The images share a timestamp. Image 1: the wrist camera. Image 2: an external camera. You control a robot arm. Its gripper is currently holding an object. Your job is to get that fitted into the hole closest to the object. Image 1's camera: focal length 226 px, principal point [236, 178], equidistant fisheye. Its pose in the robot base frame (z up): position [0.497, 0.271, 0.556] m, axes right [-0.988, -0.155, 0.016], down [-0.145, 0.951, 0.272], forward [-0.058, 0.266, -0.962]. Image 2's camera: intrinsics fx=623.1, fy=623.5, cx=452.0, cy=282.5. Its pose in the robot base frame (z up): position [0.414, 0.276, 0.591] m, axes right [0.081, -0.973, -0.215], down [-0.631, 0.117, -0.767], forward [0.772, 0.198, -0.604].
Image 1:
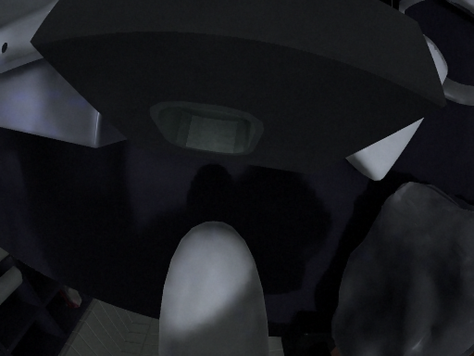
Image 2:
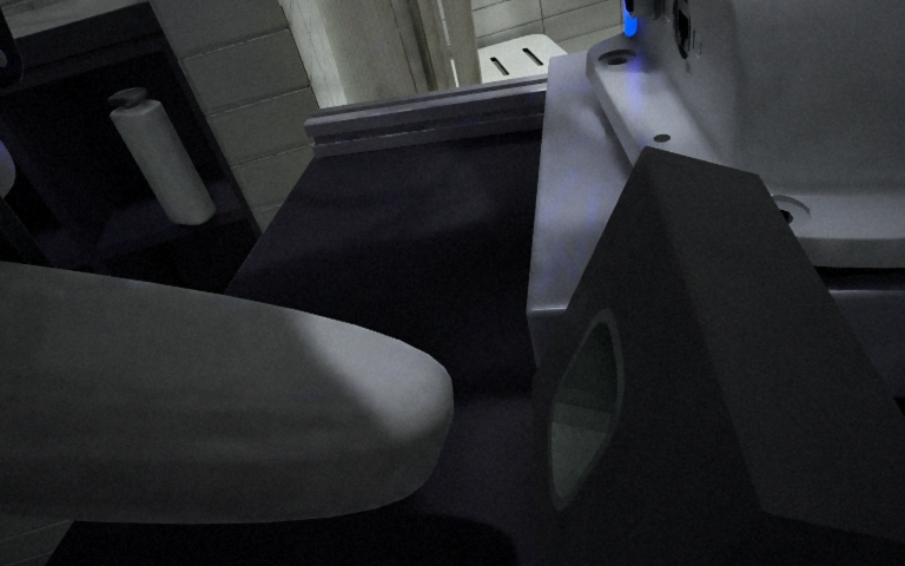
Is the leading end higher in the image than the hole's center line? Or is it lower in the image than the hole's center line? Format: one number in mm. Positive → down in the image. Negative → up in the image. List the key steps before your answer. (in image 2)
Leading end at [444, 429], hole at [580, 409]
Gap along the axis ≈ 28.3 mm
Pushed straight in, it lands at [568, 456]
Its miss has a component of 48.3 px down in the image
Scale that way ≈ 4.6 px/mm
Offset = 48.3 / 4.6 = 10.5 mm
Answer: +10.5

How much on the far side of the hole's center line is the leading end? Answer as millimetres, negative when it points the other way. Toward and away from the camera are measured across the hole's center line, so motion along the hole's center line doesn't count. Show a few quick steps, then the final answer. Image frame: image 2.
Image 2: leading end at [444, 429], hole at [580, 409]
Image 1: leading end at [213, 221], hole at [207, 134]
Let g be the gap along the axis, d the offset away from image 2's camera, and s the offset downward in image 2
s ≈ 10.5 mm
In image 2 it looks 27.6 mm out along the axis: 0.95 g + 0.32 d - 0.01 s = 27.6
In image 1 it looks 7.2 mm across the axis (right is positive): -0.55 d + 0.83 s = 7.2
Solving: g = 28.2 mm, d = 2.8 mm
Answer: +2.8

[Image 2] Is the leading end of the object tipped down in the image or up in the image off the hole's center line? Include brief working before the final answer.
Leading end at [444, 429]
50 mm back along its center line: [205, 405]
If it were straight, that would be at [215, 380]
The difference has a component of 25.4 px down in the image
At about 4.97 px/mm, that's 25.4 / 4.97 = 5.1 mm
Its back end leans asin(5.1 / 50) = 6° that way, so its leading end points up in the image
Answer: Up

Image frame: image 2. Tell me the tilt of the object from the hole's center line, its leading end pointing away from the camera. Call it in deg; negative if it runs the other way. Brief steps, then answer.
If it were straight, the object would be seen about 83° from end-on
It's seen about 79° from end-on
Its back end leans 83 - 79 = 4° towards the camera, so its leading end points away from the camera
Answer: +4
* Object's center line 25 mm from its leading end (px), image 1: [213, 289]
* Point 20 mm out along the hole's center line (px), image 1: [197, 193]
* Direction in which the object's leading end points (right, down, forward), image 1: [0.01, -0.99, 0.16]
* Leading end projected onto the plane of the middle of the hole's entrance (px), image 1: [225, 145]
